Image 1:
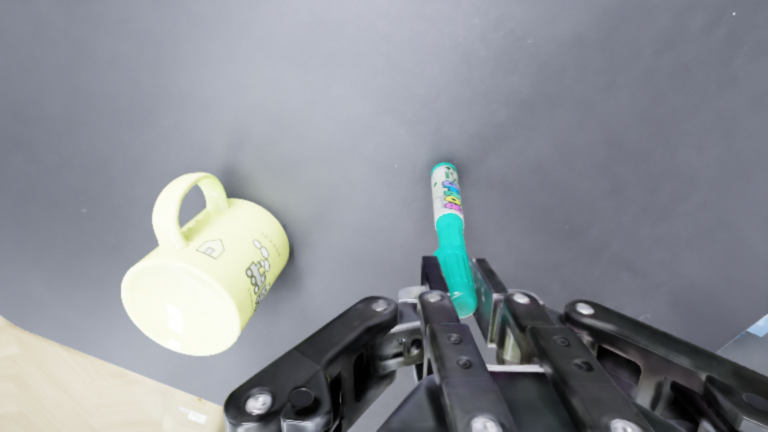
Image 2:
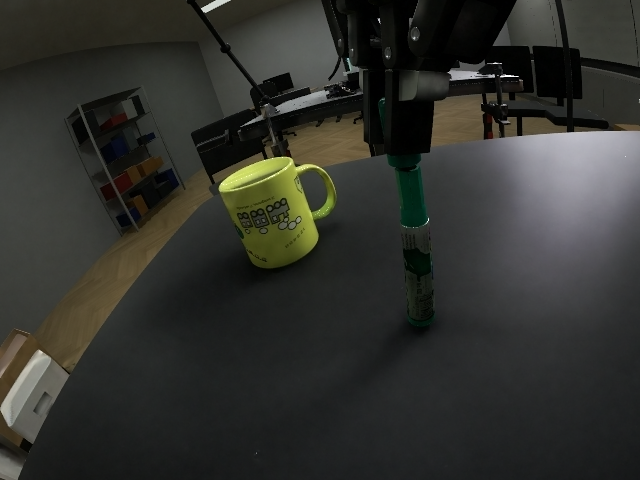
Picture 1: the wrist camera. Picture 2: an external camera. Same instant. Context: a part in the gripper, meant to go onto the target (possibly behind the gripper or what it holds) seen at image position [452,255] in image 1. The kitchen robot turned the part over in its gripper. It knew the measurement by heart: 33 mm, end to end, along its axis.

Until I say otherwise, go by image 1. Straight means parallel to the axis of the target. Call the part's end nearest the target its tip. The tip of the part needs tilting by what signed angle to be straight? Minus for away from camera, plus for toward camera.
-3°
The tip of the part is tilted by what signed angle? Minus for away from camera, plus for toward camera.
+3°
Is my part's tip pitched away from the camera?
No.
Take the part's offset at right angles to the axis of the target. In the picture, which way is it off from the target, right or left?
left
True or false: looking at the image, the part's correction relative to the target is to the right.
True
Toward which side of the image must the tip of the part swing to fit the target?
Right
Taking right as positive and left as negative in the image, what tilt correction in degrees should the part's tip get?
4°
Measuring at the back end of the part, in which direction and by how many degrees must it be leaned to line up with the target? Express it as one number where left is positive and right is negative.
+4°
